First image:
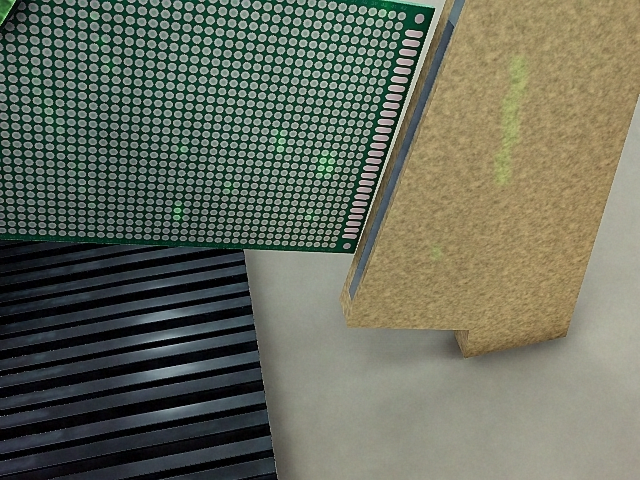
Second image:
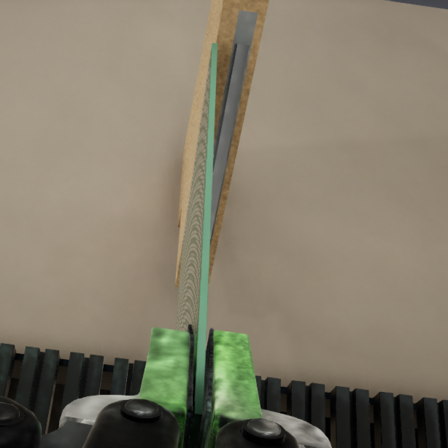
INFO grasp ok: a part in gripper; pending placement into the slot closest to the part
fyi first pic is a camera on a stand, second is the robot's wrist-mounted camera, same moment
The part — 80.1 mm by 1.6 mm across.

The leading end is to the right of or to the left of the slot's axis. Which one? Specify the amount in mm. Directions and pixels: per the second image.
Left, 7 mm
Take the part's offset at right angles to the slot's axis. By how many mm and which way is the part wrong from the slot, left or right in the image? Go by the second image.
7 mm left
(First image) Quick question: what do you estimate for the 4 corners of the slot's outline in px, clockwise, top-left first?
(448, 19), (454, 26), (360, 278), (357, 269)
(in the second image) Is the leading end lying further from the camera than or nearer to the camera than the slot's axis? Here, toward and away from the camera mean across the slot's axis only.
Nearer
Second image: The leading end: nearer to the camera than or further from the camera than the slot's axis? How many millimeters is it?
Nearer, 3 mm
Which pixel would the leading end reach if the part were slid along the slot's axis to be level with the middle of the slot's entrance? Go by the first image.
(393, 145)
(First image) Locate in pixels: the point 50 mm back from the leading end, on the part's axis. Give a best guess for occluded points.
(211, 129)
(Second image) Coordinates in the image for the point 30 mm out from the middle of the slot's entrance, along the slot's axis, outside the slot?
(217, 224)
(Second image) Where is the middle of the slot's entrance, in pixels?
(219, 160)
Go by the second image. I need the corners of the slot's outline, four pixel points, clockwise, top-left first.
(234, 43), (249, 45), (207, 253), (195, 252)
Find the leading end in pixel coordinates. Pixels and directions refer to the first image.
(389, 145)
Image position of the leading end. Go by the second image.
(197, 155)
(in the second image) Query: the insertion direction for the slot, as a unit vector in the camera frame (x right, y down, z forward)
[0.07, -0.68, 0.73]
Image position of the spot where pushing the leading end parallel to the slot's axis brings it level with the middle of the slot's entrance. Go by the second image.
(197, 153)
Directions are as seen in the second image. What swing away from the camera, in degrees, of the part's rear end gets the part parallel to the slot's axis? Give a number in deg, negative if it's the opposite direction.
-1
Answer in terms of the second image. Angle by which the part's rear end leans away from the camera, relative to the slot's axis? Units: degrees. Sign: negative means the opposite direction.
1
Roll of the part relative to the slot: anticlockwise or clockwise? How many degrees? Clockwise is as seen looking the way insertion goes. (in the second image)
Anticlockwise, 1°
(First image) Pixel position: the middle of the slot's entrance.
(398, 165)
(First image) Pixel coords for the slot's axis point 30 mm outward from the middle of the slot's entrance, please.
(293, 155)
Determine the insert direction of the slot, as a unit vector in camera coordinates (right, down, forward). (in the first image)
[0.95, 0.06, 0.29]
